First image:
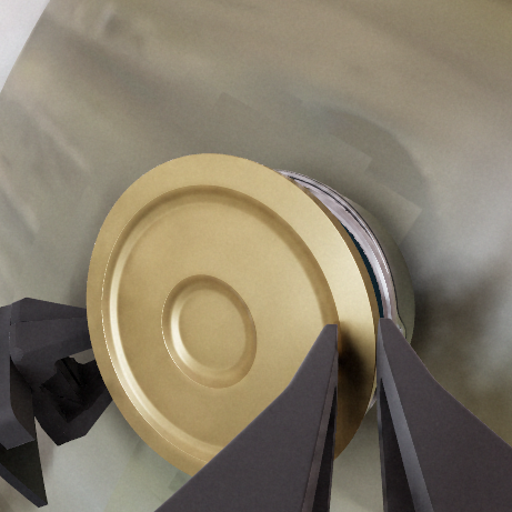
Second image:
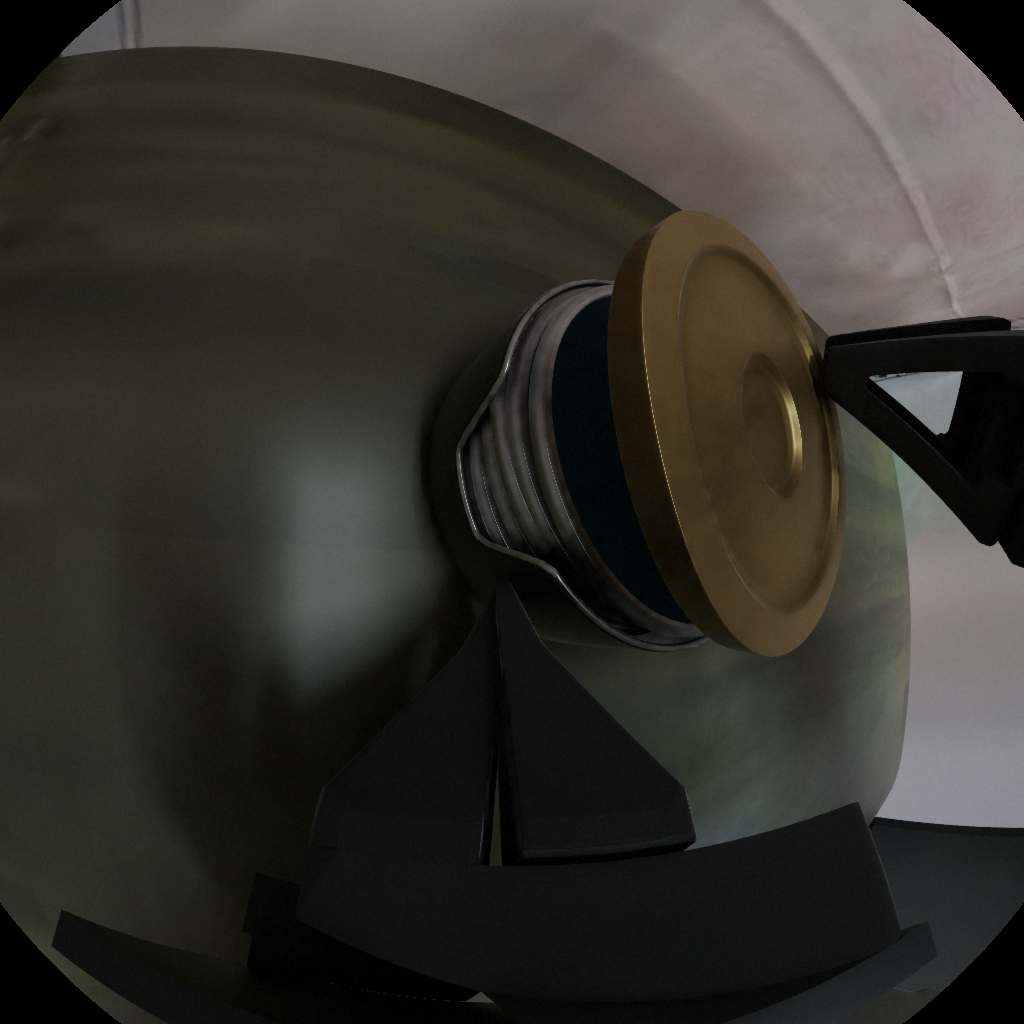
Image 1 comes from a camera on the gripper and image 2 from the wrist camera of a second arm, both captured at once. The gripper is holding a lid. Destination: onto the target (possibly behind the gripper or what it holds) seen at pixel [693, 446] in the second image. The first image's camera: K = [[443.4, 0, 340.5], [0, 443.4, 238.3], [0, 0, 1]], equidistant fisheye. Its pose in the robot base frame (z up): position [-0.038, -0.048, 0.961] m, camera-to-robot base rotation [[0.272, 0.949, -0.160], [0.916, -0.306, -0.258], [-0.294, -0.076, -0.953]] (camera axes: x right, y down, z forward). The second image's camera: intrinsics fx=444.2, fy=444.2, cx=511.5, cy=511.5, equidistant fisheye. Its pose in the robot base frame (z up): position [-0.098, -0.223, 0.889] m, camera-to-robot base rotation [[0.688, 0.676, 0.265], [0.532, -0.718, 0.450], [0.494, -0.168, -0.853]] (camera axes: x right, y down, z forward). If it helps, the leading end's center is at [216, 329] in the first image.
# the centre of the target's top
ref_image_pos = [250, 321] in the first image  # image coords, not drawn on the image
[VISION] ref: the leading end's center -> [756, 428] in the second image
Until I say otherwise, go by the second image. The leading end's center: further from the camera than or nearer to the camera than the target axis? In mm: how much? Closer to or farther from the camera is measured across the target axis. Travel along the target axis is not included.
1.1 mm nearer
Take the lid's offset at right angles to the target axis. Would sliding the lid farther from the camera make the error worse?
No
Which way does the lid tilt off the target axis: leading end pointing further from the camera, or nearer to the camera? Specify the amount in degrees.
0°
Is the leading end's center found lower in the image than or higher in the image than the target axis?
lower
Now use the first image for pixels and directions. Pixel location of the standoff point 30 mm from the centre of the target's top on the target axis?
[204, 330]
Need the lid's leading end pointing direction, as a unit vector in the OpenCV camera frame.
[0.31, -0.04, 0.95]
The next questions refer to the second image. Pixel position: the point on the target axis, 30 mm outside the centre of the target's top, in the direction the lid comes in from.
[783, 415]
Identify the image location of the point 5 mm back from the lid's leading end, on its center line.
[773, 424]
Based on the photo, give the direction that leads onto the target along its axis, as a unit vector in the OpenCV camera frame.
[-0.49, 0.17, 0.85]
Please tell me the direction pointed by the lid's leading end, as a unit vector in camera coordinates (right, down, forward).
[-0.53, 0.06, 0.84]
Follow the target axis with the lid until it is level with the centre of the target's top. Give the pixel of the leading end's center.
[692, 449]
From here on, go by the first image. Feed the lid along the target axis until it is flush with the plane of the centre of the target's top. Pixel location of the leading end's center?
[248, 322]
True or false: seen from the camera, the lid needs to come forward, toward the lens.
True
